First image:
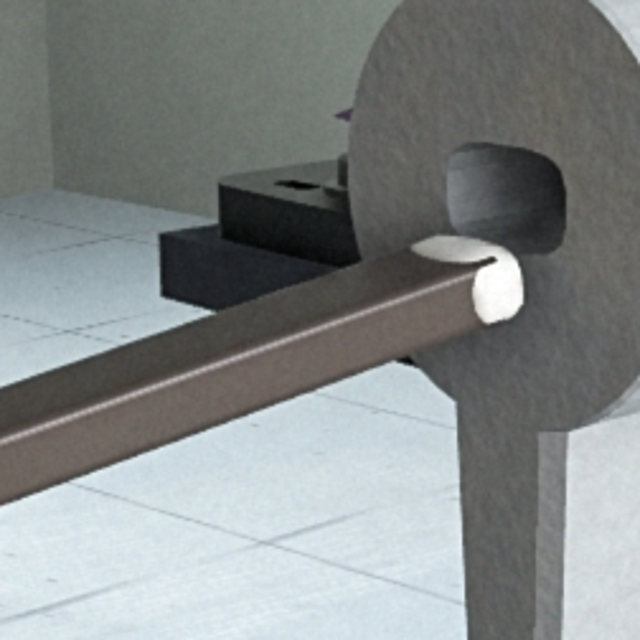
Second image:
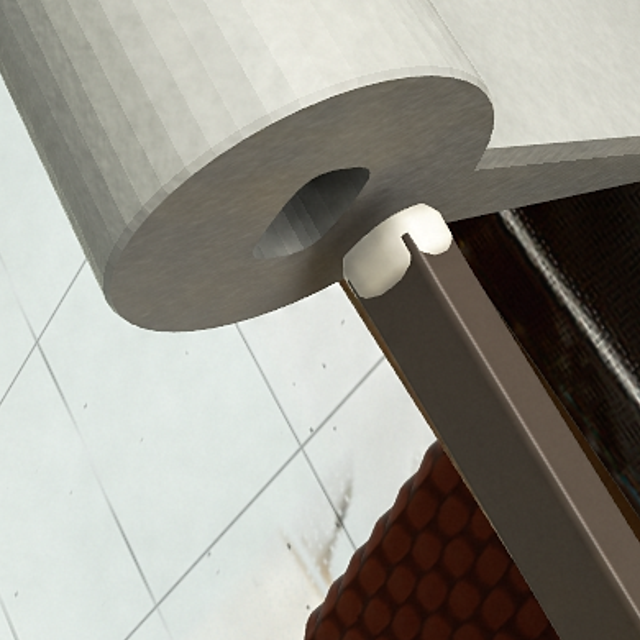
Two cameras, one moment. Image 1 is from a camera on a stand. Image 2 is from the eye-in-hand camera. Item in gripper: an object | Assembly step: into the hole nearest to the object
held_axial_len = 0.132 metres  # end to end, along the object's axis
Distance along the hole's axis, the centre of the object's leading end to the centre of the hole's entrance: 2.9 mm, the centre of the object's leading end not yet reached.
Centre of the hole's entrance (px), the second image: [311, 214]
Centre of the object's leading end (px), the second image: [380, 228]
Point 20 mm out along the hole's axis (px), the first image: [277, 241]
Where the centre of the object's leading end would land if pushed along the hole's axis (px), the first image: [520, 264]
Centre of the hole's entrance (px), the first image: [505, 198]
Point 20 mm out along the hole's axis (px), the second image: [441, 446]
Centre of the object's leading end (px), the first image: [488, 271]
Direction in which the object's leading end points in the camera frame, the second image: [-0.51, -0.84, 0.20]
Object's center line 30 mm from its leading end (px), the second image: [595, 583]
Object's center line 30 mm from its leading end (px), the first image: [100, 410]

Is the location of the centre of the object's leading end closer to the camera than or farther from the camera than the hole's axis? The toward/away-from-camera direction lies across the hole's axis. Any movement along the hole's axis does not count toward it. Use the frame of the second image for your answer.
Farther

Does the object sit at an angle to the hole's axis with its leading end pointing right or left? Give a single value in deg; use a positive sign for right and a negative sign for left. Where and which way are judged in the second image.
-1.2

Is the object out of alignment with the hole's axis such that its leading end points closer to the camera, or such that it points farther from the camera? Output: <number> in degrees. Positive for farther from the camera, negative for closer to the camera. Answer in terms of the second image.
-11.3

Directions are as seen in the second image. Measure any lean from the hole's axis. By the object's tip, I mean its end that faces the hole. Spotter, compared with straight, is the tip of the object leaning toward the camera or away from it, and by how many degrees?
Toward the camera, 11.3°
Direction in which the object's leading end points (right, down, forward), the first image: [0.77, -0.31, 0.55]
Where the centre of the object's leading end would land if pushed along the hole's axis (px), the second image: [362, 197]

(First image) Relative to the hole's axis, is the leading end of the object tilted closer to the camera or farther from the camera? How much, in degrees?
Closer, 9.3°

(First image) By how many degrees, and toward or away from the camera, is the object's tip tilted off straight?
9.3 degrees, toward the camera.

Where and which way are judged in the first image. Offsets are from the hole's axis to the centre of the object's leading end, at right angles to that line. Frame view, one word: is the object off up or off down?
down
